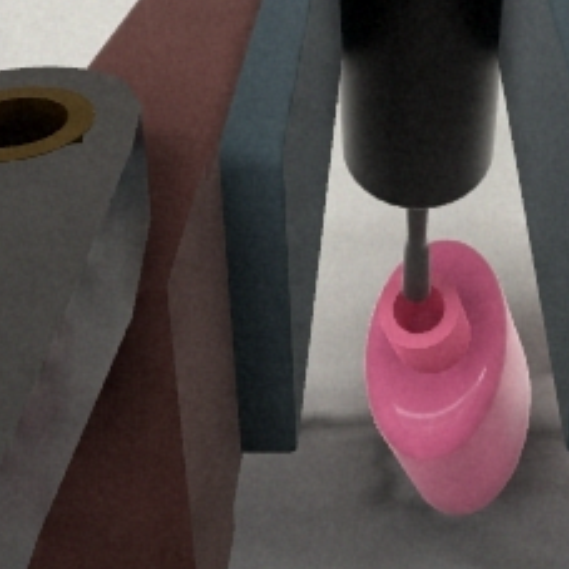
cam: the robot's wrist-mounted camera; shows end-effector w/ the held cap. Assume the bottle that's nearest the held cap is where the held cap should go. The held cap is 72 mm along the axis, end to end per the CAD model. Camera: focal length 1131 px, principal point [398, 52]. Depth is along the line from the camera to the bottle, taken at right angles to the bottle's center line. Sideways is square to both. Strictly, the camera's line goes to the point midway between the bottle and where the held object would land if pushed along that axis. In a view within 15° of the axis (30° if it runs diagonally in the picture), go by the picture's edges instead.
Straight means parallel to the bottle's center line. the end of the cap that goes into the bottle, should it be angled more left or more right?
right
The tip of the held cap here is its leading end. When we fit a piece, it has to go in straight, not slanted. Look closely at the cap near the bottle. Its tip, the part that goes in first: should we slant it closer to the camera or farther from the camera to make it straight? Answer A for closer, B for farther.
B
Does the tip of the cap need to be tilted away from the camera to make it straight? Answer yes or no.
yes
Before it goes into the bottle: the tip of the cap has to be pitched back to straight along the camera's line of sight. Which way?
Away from the lens
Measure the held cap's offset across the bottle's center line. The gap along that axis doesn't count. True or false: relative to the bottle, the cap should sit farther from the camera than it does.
False
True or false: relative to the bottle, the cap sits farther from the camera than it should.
True
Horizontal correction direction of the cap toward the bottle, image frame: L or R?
L
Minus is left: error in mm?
0.8 mm
